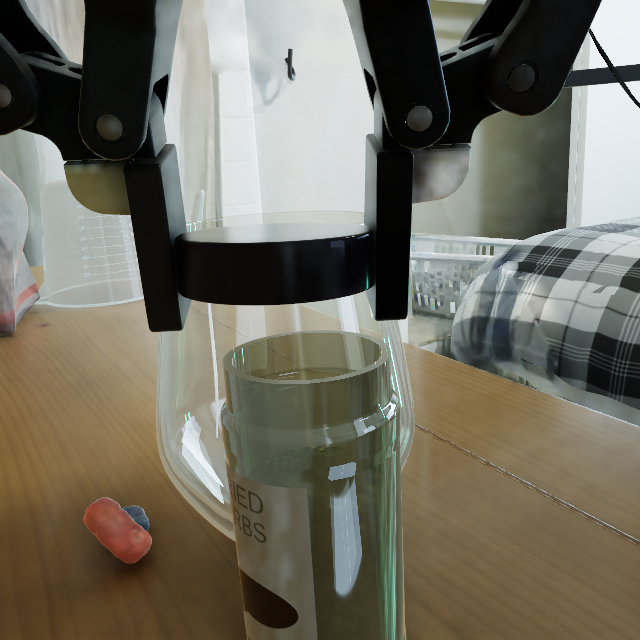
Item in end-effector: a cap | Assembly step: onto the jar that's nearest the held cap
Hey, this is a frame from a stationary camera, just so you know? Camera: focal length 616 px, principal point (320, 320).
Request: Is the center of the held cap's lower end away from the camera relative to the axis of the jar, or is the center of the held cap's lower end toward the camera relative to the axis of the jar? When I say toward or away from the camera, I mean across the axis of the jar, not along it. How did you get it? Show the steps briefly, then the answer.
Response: Bottom at (278, 284), jar at (306, 353)
Gap along the axis ≈ 16.1 mm
Pushed straight on, it lands at (283, 352)
Its miss has a component of 3.0 px away from the camera
Scale that way ≈ 1.33 px/mm
Offset = 3.0 / 1.33 = 2.3 mm
Answer: away
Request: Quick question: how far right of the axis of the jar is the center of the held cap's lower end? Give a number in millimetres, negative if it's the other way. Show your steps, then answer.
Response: Bottom at (278, 284), jar at (306, 353)
Gap along the axis ≈ 16.1 mm
Pushed straight on, it lands at (283, 352)
Its miss has a component of 23.3 px left
Scale that way ≈ 4.33 px/mm
Offset = 23.3 / 4.33 = 5.4 mm
Answer: -5.4
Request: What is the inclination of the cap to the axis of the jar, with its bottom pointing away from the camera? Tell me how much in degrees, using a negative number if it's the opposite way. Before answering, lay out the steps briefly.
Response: If it were straight, the cap would be seen about 79° from end-on
It's seen about 80° from end-on
Its top leans 80 - 79 = 1° away from the camera, so its bottom points toward the camera
Answer: -1
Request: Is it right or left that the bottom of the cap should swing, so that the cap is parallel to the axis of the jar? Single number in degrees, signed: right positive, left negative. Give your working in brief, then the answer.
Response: Bottom at (278, 284)
10 mm back along its center line: (275, 240)
If it were straight, that would be at (274, 240)
The difference has a component of 1.1 px right
At about 4.52 px/mm, that's 1.1 / 4.52 = 0.2 mm
Its top leans asin(0.2 / 10) = 1° that way, so its bottom points left
Answer: 1
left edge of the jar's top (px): (222, 360)
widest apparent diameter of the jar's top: 167 px
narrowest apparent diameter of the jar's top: 52 px
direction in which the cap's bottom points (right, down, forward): [0.03, 0.97, 0.24]
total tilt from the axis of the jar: 2 degrees
